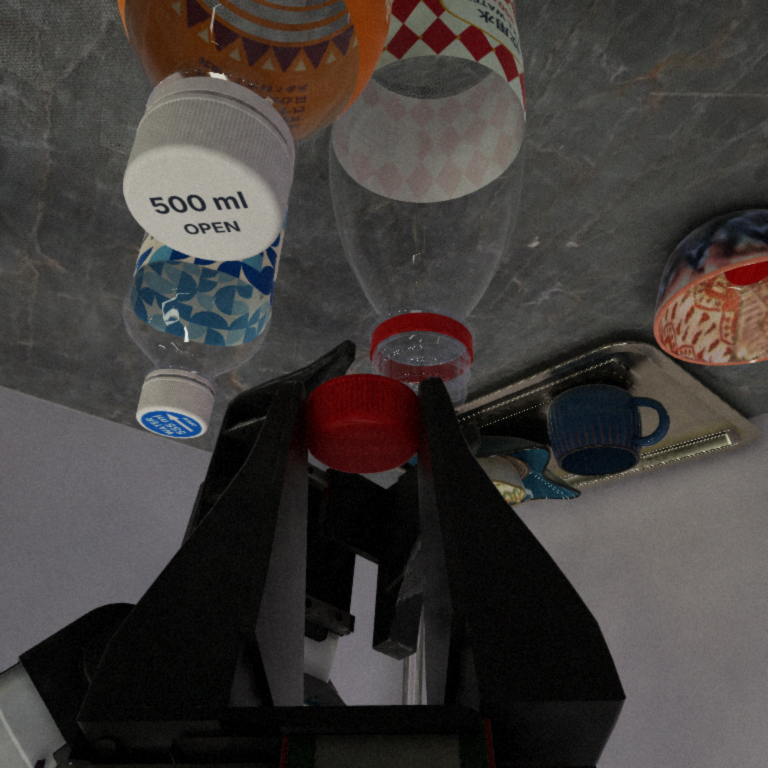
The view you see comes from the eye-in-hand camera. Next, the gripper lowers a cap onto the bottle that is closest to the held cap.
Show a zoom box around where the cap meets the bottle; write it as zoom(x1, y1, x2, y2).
zoom(110, 240, 510, 640)
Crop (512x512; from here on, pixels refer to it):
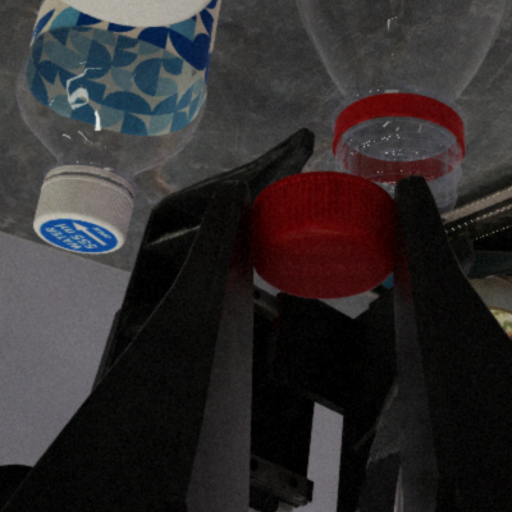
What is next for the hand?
Swing the cap's back end 3° left and 6° to the far side, pivoting on its leading end. Shift the cap 15 mm right and 3 mm to the far side. Then push it straight on.
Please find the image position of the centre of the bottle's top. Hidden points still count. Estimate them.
(397, 200)
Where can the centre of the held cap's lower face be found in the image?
(324, 213)
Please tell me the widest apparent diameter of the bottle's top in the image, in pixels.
116 px
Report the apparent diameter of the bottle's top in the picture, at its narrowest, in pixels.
55 px
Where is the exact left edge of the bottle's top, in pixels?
(337, 197)
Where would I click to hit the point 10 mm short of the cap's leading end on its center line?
(324, 256)
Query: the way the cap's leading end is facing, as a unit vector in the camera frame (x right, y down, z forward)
[-0.01, -0.81, 0.58]
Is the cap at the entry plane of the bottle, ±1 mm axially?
No
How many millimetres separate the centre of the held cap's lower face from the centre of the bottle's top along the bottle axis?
6 mm
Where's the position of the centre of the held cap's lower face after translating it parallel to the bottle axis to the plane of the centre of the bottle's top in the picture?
(326, 189)
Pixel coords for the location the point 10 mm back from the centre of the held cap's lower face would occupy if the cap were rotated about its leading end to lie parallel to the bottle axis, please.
(321, 259)
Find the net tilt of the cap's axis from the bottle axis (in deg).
7°
